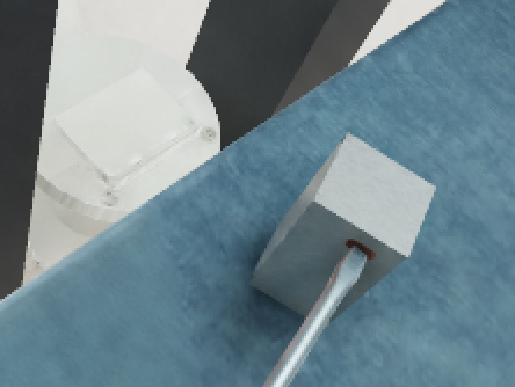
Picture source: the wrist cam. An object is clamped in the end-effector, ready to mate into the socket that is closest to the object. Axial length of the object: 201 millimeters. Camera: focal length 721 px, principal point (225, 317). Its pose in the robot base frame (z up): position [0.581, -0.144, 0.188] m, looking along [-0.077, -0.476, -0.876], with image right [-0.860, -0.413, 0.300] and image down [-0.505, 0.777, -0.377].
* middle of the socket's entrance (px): (360, 249)
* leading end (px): (360, 251)
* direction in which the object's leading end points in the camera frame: [0.48, -0.66, 0.57]
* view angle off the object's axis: 45 degrees

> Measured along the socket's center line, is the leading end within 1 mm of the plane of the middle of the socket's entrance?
yes
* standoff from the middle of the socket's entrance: 1 mm
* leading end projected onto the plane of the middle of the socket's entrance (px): (360, 250)
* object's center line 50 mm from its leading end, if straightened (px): (305, 376)

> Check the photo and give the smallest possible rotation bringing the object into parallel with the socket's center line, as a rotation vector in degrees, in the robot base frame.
[-6, 0, 7]

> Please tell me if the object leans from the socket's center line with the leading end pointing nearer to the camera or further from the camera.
further

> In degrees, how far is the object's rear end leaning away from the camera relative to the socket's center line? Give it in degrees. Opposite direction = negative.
-8

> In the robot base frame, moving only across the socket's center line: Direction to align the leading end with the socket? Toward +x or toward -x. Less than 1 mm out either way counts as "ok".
ok

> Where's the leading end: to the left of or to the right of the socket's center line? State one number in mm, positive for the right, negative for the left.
0

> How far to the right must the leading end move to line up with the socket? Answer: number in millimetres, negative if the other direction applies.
0

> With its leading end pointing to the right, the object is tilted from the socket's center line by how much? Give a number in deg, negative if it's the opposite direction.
5
